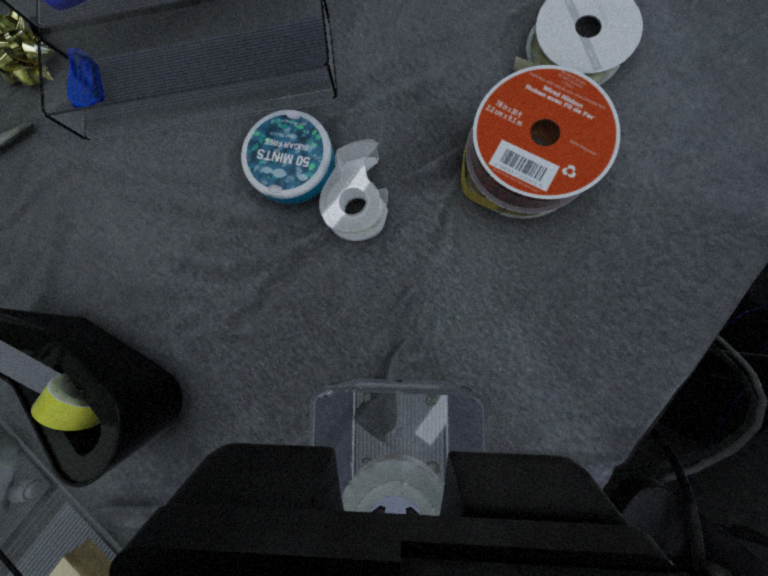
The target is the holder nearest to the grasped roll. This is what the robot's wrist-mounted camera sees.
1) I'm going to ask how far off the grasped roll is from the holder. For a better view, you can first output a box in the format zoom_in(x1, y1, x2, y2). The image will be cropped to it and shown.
zoom_in(250, 256, 570, 576)
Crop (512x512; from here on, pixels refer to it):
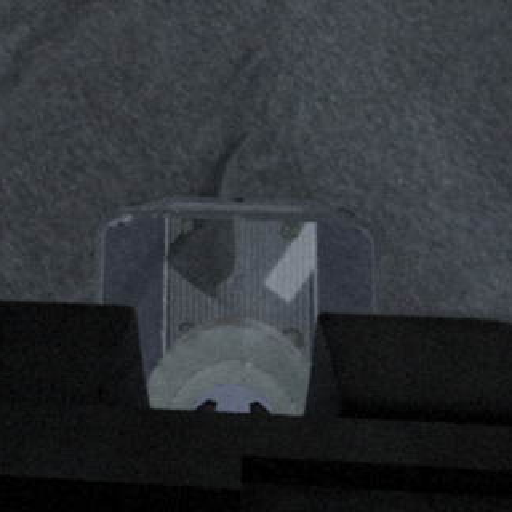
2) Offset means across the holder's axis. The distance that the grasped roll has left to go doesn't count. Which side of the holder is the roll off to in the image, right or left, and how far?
Right, 1.3 mm
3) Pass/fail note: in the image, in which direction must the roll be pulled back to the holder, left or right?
Left
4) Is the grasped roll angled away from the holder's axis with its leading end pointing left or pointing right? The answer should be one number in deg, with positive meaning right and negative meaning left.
1.1
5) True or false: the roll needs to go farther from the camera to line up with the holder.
False
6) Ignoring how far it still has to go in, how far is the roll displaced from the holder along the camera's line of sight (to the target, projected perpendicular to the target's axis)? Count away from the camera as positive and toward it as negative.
+4.2 mm
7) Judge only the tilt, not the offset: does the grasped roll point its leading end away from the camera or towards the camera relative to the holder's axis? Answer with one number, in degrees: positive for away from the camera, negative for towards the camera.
16.2
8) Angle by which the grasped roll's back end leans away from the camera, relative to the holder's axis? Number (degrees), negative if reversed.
-16.2
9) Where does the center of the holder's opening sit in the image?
(234, 363)
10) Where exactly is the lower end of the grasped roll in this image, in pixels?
(235, 418)
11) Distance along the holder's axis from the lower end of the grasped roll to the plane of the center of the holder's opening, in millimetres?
20.8 mm
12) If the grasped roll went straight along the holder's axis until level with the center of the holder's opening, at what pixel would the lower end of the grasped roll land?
(237, 377)
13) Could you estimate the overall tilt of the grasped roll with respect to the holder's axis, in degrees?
16.2°
